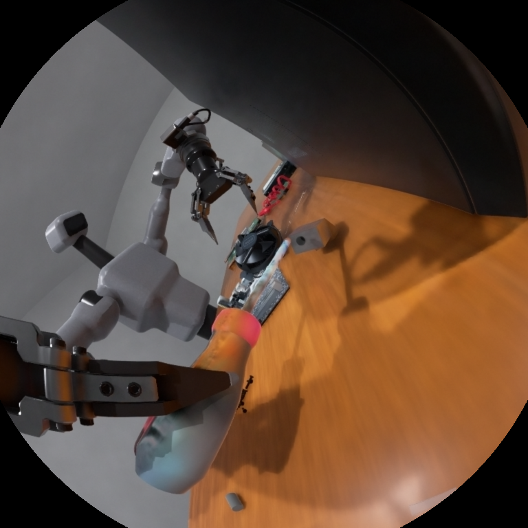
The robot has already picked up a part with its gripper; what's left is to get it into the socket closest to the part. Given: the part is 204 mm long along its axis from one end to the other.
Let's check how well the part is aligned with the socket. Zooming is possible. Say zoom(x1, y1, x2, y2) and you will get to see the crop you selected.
zoom(240, 200, 340, 300)
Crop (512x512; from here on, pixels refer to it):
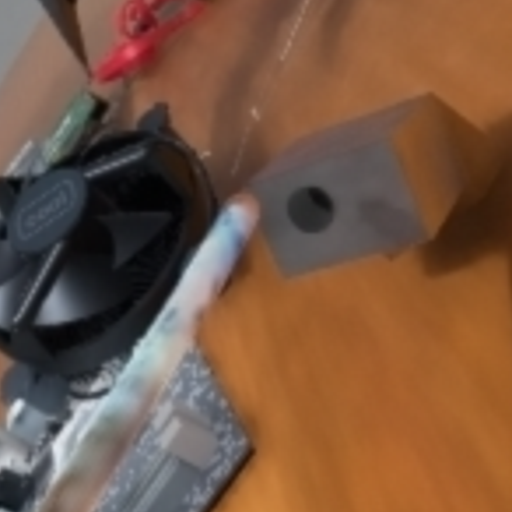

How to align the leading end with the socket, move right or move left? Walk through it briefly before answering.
Leading end at (244, 205), socket at (310, 209)
Gap along the axis ≈ 18.6 mm
Pushed straight in, it lands at (280, 172)
Its miss has a component of 33.5 px left
Scale that way ≈ 4.78 px/mm
Offset = 33.5 / 4.78 = 7.0 mm
Answer: right

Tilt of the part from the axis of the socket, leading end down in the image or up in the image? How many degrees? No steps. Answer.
8° up

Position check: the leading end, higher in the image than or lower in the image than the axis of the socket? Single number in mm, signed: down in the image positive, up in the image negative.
-6.6

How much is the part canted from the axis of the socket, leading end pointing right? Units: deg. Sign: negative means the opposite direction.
-10

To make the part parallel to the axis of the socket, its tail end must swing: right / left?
left

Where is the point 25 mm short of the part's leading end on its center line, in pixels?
(209, 282)

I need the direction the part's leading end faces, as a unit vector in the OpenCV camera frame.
[0.32, -0.60, 0.73]

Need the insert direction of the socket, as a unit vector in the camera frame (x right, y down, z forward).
[0.48, -0.45, 0.75]

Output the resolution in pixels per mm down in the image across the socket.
4.6

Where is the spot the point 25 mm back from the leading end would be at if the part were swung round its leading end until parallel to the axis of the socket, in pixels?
(185, 258)
